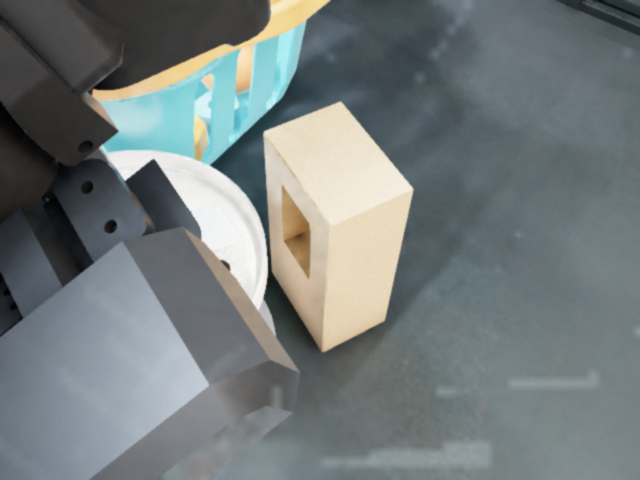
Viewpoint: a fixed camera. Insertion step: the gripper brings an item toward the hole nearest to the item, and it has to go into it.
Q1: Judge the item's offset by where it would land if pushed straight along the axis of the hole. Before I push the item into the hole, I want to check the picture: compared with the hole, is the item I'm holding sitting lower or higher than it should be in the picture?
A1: higher
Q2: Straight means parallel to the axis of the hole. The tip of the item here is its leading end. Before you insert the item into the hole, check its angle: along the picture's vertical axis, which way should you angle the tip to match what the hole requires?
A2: Up
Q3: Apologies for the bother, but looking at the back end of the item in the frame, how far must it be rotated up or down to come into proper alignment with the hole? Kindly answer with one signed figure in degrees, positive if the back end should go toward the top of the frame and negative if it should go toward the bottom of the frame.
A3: -3°
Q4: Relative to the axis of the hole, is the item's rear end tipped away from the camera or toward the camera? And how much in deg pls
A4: Toward, 6 deg
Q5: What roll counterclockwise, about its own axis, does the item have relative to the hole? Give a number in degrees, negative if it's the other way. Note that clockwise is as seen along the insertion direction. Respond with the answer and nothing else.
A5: 6
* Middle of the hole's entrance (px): (295, 233)
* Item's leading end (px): (233, 252)
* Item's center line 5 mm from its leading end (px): (221, 257)
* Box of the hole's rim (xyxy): [281, 182, 311, 281]
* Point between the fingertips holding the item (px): (156, 256)
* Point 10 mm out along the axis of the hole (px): (273, 243)
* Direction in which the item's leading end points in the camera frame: [0.86, -0.33, 0.39]
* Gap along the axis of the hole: 25.0 mm
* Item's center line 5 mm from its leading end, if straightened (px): (221, 257)
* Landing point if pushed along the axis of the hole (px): (291, 227)
